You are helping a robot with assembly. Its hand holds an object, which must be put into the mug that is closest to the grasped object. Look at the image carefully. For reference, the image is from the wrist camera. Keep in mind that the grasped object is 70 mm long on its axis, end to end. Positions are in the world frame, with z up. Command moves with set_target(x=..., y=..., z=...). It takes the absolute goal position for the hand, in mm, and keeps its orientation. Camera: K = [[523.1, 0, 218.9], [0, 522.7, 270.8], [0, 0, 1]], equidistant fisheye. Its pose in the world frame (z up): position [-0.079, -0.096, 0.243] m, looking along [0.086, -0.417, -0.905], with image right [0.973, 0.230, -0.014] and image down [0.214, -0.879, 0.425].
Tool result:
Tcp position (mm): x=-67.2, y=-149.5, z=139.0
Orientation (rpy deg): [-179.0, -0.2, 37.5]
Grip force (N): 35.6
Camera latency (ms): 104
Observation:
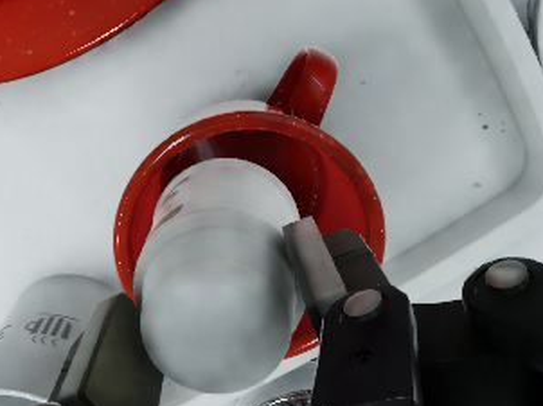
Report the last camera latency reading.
104 ms

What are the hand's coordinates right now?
x=-67.2, y=-149.5, z=139.0
